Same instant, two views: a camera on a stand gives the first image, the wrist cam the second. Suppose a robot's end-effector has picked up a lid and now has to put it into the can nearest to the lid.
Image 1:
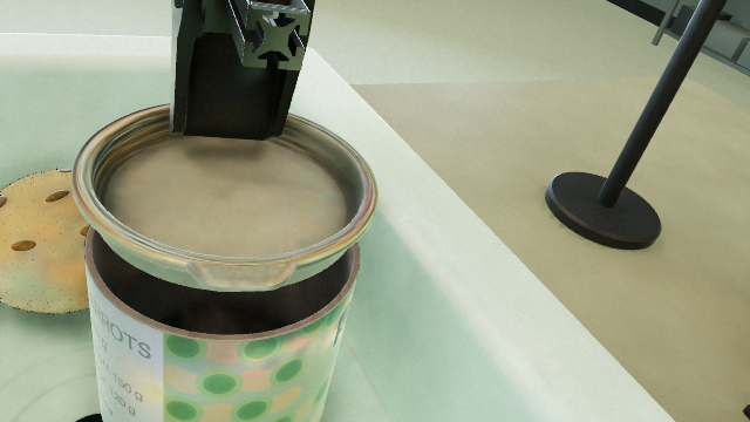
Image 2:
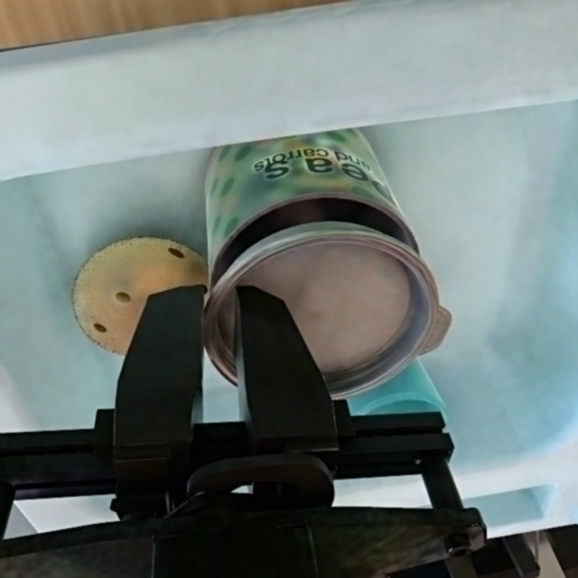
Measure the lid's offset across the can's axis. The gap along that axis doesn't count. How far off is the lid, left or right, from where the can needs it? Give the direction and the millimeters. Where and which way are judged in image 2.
1 mm left
